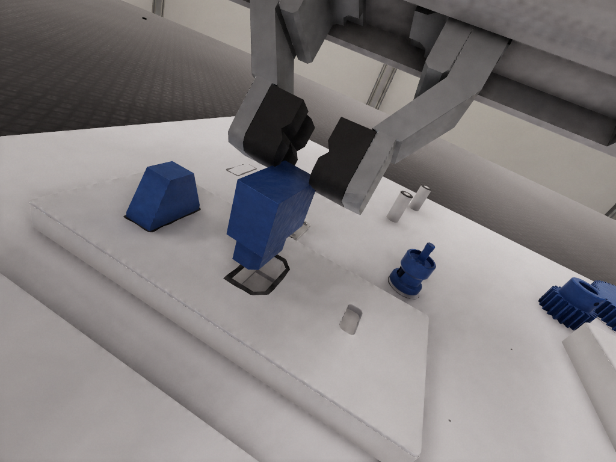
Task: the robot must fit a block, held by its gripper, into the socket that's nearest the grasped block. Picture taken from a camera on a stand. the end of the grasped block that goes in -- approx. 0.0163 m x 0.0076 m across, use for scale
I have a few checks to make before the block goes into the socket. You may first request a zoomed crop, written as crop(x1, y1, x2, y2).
crop(130, 130, 340, 340)
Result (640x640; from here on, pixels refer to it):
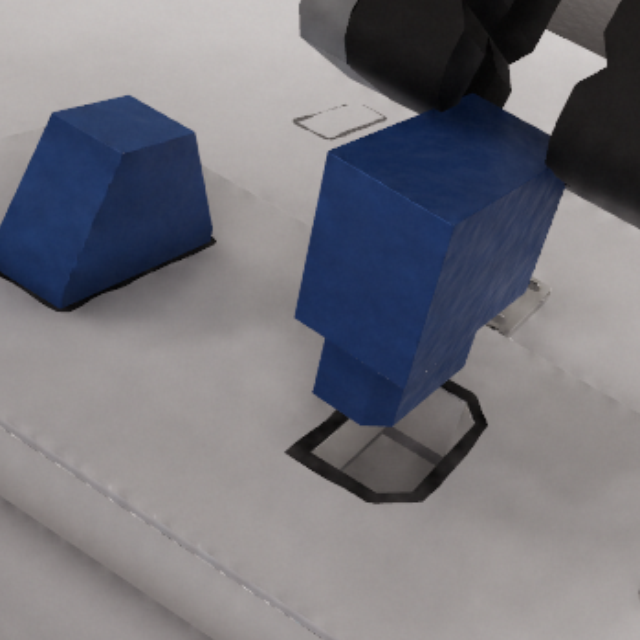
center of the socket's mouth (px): (404, 429)
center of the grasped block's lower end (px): (398, 374)
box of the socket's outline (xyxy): [313, 366, 475, 492]
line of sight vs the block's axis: 49°
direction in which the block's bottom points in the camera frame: [-0.30, 0.77, 0.56]
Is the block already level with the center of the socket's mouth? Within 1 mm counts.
no
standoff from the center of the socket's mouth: 4.9 mm
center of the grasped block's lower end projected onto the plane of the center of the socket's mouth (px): (385, 412)
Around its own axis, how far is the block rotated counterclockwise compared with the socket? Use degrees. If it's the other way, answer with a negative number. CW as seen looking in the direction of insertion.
-4
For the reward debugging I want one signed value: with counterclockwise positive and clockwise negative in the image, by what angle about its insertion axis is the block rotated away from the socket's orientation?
-4°
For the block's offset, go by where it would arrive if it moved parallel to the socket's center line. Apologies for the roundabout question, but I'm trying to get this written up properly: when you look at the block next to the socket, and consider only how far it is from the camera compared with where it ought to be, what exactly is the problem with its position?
It's too far from the camera
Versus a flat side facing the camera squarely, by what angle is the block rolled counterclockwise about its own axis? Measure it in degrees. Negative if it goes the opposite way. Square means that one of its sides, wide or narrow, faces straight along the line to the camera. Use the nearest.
-25
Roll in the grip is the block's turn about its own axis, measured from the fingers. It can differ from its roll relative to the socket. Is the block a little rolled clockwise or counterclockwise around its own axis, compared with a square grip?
clockwise
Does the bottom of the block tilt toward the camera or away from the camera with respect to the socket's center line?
away
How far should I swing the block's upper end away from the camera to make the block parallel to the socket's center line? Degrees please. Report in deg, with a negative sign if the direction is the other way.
4
